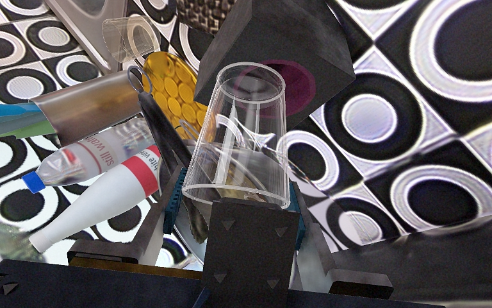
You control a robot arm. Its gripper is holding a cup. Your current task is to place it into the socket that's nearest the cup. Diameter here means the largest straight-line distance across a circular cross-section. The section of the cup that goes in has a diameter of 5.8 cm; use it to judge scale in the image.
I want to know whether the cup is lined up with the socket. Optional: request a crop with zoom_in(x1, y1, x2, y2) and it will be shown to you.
zoom_in(110, 0, 390, 280)
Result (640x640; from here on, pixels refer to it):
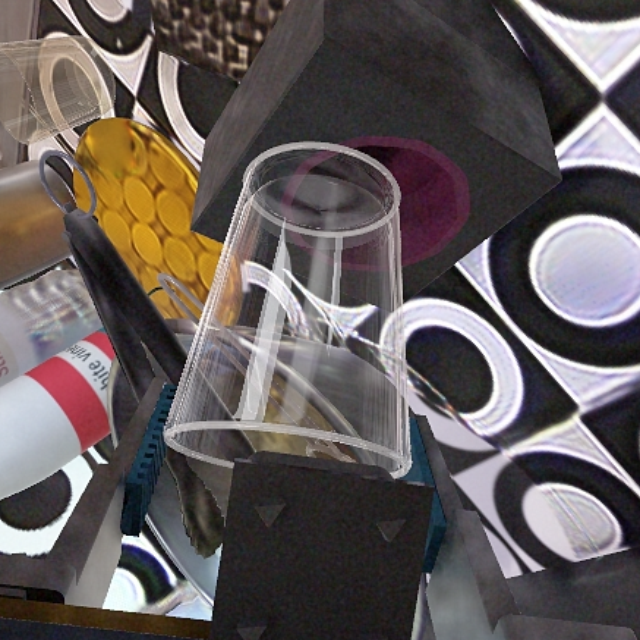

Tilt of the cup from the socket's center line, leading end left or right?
Right

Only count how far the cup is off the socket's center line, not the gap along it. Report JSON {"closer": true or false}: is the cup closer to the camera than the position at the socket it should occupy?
{"closer": true}

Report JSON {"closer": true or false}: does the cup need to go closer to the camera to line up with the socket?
{"closer": false}

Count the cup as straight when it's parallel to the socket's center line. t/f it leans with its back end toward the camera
false
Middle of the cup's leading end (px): (321, 192)
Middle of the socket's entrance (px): (374, 211)
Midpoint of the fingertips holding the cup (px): (288, 421)
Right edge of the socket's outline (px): (459, 210)
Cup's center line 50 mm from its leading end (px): (303, 332)
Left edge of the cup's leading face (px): (244, 187)
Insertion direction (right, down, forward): [0.03, -0.85, 0.53]
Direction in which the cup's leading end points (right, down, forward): [0.12, -0.93, 0.34]
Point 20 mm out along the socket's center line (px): (376, 255)
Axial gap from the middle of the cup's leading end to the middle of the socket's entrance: 7 mm
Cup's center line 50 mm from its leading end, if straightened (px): (318, 316)
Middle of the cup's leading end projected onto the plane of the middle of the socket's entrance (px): (321, 178)
